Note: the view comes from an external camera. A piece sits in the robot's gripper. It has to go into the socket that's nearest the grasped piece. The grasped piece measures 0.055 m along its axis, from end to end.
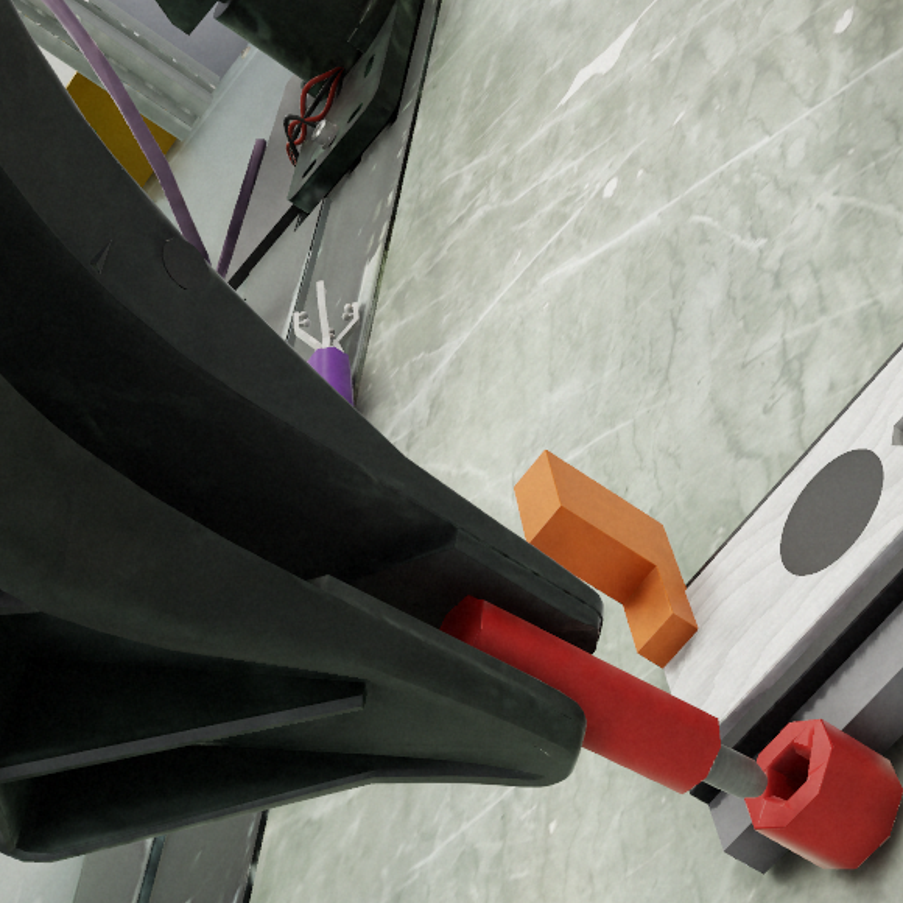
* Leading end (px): (760, 786)
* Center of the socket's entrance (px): (786, 773)
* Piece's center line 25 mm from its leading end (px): (628, 721)
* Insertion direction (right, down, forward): [0.78, 0.47, 0.41]
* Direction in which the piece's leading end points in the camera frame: [0.79, 0.41, 0.45]
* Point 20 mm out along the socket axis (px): (686, 714)
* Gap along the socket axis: 5.3 mm
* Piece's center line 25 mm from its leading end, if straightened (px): (630, 710)
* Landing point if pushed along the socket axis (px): (786, 801)

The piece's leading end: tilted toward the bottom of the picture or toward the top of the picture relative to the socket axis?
Up

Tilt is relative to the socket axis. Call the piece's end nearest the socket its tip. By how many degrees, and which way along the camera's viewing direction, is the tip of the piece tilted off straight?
3° away from the camera

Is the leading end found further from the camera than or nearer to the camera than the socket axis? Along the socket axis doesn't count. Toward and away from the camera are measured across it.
Nearer
